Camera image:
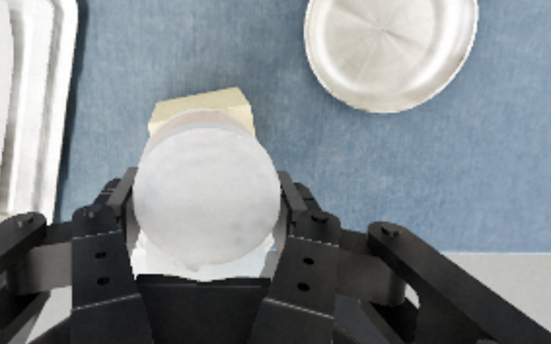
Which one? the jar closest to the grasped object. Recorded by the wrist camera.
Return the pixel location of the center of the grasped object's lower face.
[206, 188]
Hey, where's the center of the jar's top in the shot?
[205, 255]
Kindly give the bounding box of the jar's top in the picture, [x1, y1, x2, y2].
[144, 199, 266, 306]
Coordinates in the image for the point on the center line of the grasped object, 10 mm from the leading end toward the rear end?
[206, 200]
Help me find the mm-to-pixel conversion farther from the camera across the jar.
2.2
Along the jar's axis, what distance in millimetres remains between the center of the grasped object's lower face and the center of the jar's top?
2.3 mm
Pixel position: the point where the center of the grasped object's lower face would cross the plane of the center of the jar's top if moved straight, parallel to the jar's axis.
[206, 185]
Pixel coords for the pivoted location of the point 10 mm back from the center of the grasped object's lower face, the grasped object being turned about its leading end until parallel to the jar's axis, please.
[208, 200]
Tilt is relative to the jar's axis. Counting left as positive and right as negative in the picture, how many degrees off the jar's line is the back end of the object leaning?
3°
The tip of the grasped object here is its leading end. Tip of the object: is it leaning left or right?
Right.
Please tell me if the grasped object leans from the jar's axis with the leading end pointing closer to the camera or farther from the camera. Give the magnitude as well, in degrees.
Farther, 1°
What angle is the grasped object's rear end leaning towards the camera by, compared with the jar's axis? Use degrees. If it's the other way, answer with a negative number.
1
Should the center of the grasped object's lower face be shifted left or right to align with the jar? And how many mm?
Left, 2.5 mm
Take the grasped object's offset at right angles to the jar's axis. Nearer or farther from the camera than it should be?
nearer
